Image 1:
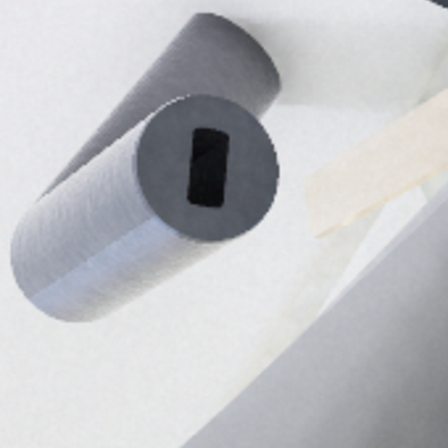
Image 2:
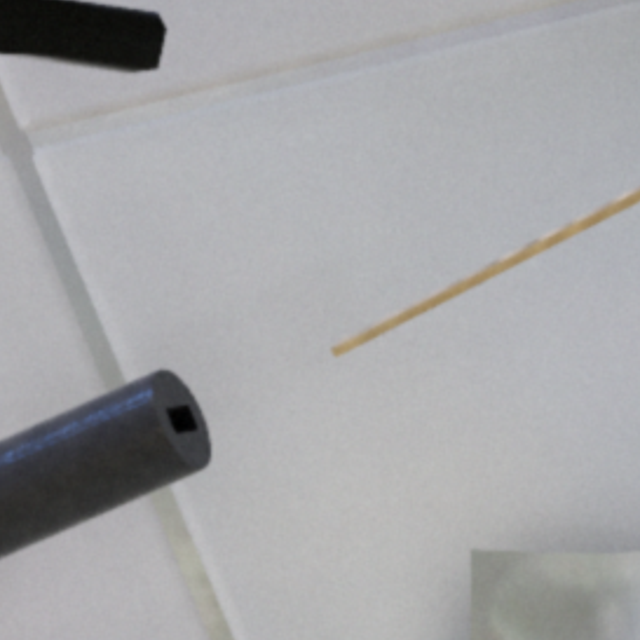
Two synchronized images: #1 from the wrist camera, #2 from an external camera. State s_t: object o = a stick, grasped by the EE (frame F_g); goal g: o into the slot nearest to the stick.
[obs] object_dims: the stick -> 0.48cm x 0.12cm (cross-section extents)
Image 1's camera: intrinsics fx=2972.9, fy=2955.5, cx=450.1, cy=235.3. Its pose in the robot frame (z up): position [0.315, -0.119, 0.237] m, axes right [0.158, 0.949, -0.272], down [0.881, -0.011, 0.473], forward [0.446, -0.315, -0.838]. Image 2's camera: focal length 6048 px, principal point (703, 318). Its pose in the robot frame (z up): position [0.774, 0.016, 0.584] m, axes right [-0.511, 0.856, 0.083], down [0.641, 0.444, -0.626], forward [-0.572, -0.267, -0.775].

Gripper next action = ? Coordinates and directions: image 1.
Swing the stick's back end 3° right, pivoting on its leading end. Roll it 13° clockwise, as seen from its back end. Move the stick 8.5 mm up in the image. Then guide it straight in.
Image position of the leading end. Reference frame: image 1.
(313, 207)
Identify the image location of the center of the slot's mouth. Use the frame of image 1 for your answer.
(208, 167)
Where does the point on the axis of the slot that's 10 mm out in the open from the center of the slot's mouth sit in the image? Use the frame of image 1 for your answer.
(249, 140)
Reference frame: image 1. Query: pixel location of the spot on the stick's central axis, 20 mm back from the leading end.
(403, 154)
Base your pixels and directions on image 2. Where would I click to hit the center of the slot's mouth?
(182, 419)
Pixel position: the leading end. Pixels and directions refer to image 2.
(337, 349)
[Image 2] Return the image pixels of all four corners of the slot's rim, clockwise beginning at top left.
(165, 408), (188, 404), (198, 430), (175, 433)
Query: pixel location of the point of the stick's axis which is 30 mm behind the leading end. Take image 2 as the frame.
(560, 234)
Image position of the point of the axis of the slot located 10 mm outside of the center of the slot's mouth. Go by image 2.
(256, 386)
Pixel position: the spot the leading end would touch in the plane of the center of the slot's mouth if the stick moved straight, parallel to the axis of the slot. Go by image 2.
(154, 430)
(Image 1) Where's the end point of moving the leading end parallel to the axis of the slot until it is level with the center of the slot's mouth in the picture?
(208, 268)
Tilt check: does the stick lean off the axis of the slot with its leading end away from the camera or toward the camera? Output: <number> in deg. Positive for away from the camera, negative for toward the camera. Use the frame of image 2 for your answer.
2
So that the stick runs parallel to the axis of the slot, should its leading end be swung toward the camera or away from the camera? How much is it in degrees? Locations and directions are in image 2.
Toward, 2°
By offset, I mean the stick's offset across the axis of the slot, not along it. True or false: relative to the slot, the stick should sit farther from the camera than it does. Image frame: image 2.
True
